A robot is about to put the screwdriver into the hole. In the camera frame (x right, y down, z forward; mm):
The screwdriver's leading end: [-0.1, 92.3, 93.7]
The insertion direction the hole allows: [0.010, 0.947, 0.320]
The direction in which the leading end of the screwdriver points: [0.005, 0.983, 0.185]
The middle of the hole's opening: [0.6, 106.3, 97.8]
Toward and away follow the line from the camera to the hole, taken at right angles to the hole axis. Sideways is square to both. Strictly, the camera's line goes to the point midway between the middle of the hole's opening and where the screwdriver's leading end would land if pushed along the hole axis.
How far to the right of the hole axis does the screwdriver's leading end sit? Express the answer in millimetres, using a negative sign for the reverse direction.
0
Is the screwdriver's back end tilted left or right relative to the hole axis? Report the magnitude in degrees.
0°
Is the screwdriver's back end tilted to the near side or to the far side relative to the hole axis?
far side
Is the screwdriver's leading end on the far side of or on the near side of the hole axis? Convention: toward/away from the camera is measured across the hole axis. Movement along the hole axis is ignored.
far side
